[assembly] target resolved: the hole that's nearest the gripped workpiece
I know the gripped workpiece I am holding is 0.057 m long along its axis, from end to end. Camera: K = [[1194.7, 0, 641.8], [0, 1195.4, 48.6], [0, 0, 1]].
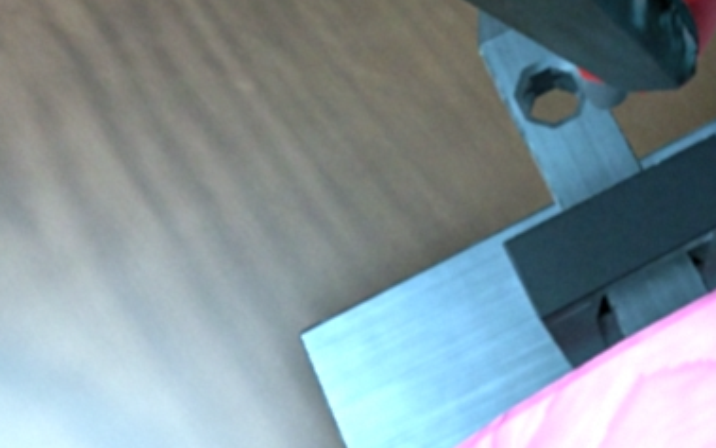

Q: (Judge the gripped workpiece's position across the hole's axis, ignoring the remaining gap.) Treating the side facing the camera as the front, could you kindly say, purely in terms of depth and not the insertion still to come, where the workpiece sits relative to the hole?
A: In front of it
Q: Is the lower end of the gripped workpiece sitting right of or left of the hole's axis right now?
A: right
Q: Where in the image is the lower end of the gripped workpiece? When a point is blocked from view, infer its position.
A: (600, 101)
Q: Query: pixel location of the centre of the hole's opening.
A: (551, 92)
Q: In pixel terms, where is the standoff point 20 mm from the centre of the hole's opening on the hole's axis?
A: (537, 36)
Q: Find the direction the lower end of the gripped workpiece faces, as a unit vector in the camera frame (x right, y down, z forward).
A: [-0.14, 0.34, 0.93]
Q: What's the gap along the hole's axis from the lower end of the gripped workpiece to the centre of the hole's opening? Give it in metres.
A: 0.0023 m
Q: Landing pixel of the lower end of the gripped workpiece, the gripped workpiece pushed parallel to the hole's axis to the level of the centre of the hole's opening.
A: (601, 106)
